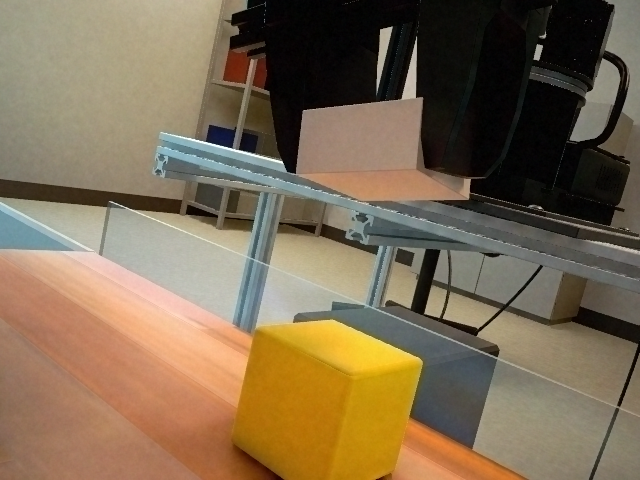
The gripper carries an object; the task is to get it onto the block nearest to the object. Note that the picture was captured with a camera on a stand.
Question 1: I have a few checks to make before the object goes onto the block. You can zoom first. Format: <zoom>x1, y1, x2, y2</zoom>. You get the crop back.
<zoom>160, 70, 540, 450</zoom>
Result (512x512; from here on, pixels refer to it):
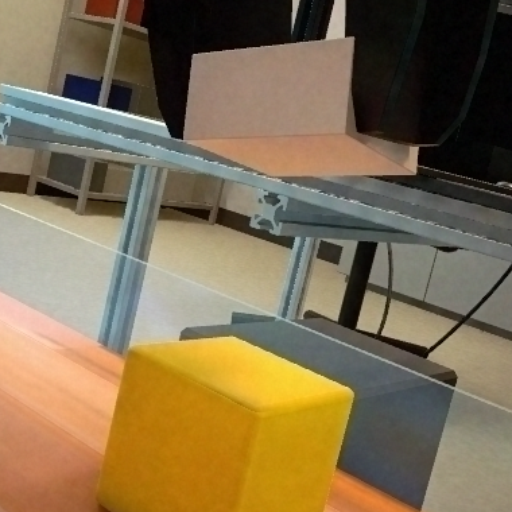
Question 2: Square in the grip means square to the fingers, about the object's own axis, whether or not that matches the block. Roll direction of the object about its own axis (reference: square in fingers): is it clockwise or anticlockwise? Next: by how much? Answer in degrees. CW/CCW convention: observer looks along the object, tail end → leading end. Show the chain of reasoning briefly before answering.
Across its leading end, its midline runs from (229, 160) to (384, 156)
Square in the fingers, that would run from (234, 161) to (380, 154)
So it's rolled about 6° anticlockwise
=> 6° anticlockwise
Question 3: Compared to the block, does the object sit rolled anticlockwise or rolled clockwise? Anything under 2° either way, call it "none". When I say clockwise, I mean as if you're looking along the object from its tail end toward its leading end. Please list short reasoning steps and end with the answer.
Across its leading end, its midline runs from (229, 160) to (384, 156)
Matched to the block, that would run from (233, 161) to (380, 154)
So it's rolled about 5° anticlockwise
=> Anticlockwise
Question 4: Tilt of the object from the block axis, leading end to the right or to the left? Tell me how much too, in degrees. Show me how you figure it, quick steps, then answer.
Leading end at (302, 158)
10 mm back along its center line: (308, 99)
If it were straight, that would be at (317, 99)
The difference has a component of 8.3 px to the left
At about 6.05 px/mm, that's 8.3 / 6.05 = 1.4 mm
Its tail end leans asin(1.4 / 10) = 8° that way, so its leading end points to the right
=> 8° right
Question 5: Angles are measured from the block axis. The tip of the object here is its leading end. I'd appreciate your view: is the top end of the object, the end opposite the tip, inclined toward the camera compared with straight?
No
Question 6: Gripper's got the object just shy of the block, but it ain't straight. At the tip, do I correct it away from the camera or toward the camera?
Away
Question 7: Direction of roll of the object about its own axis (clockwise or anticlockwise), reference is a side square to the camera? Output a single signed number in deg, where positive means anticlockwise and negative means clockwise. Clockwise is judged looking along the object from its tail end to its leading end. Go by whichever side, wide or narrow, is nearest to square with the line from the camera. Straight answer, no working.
-29
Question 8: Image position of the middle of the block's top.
(243, 367)
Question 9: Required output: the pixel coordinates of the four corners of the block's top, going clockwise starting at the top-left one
(124, 343), (232, 334), (359, 390), (258, 411)
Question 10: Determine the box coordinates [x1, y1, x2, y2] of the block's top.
[124, 334, 359, 411]
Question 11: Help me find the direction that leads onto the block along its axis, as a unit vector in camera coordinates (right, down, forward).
[-0.22, 0.97, 0.13]
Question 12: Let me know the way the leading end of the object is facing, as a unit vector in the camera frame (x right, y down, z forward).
[-0.11, 0.99, -0.11]
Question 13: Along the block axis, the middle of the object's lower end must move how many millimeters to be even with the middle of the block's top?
37.3 mm
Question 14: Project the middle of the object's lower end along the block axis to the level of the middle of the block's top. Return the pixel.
(251, 370)
